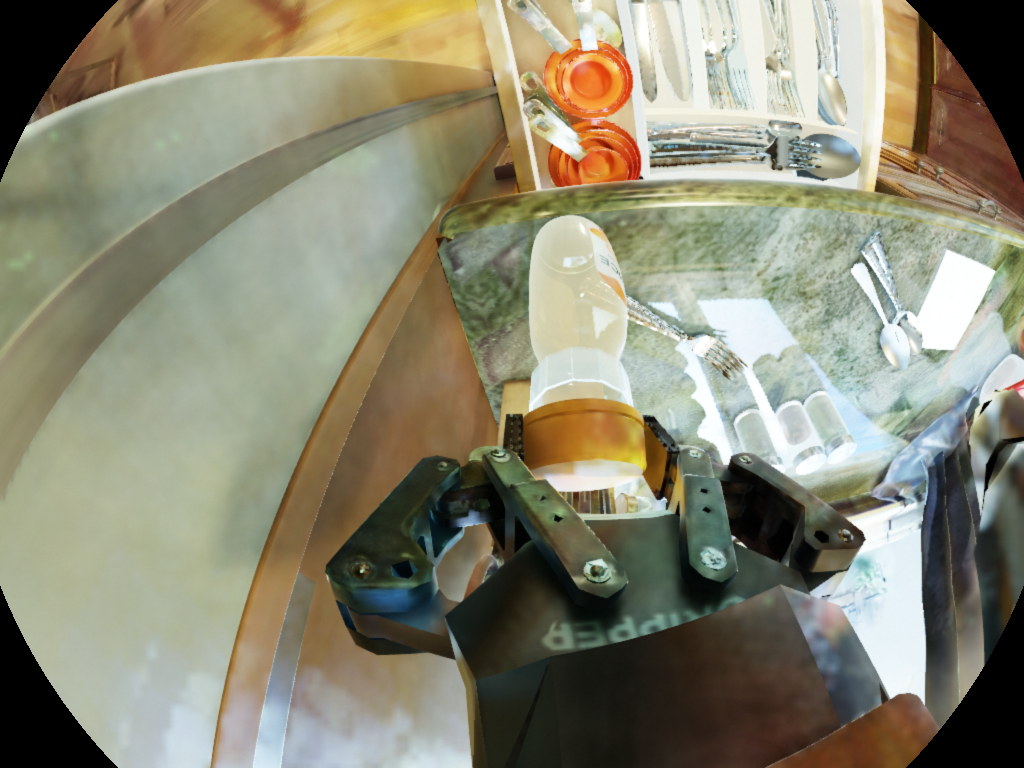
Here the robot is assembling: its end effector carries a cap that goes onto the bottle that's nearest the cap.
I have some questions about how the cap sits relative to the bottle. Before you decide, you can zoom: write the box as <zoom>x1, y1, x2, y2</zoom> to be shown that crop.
<zoom>500, 290, 690, 480</zoom>
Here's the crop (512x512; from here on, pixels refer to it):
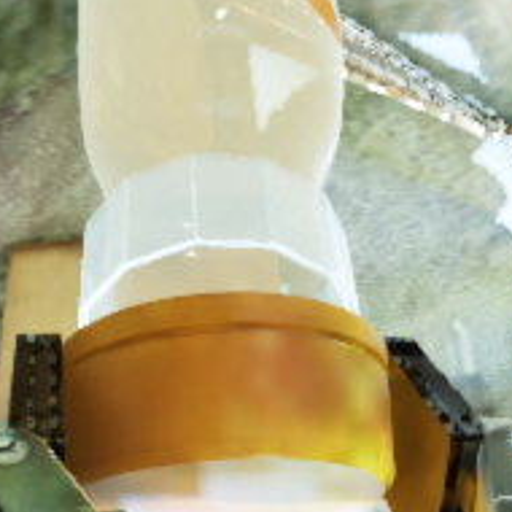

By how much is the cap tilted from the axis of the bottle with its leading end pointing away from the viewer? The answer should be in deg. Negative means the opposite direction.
-16

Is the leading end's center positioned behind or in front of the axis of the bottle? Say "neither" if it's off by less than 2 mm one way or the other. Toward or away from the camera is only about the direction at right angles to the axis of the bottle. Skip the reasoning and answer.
in front

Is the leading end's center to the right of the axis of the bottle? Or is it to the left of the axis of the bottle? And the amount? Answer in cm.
0.0 cm

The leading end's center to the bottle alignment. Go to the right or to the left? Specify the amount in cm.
0.0 cm
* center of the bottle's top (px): (217, 341)
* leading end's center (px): (218, 364)
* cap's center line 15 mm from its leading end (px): (222, 453)
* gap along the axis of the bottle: 0.7 cm
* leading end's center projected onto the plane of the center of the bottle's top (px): (216, 331)
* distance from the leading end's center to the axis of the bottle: 0.3 cm
